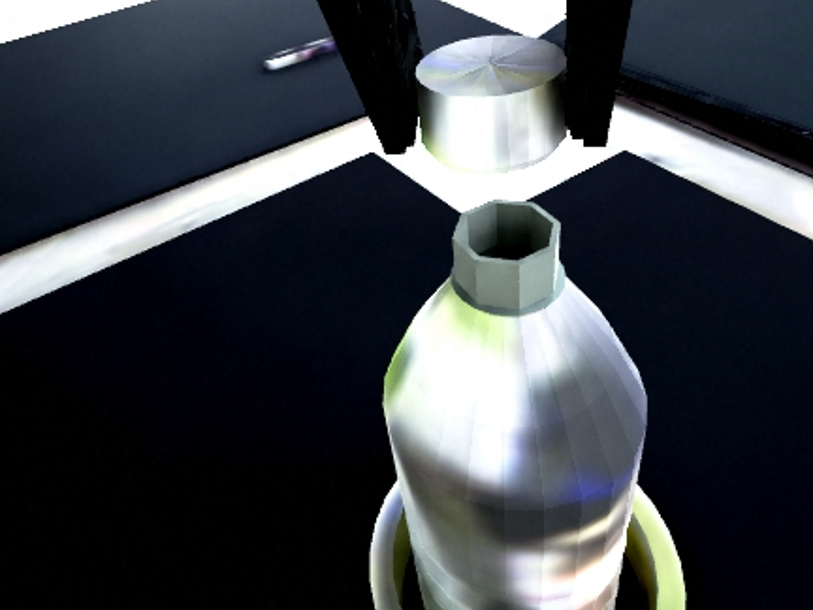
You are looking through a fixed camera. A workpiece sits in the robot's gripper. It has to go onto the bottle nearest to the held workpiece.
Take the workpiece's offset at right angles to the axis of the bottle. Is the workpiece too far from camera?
Yes
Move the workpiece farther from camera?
No
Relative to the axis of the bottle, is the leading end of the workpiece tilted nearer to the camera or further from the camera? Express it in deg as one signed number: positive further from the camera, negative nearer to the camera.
-1
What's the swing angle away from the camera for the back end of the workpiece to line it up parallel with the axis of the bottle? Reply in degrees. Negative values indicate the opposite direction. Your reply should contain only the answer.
-1
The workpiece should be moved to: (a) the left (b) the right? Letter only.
b
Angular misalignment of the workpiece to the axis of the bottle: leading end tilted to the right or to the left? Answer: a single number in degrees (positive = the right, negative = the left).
1
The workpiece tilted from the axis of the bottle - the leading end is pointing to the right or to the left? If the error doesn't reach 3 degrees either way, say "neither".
neither
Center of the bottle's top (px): (505,230)
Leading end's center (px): (493,139)
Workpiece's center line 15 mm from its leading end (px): (489,70)
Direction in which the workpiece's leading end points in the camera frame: [0.15, 0.82, 0.56]
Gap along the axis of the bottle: 22.2 mm
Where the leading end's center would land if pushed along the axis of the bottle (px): (496,225)
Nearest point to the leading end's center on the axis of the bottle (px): (503,143)
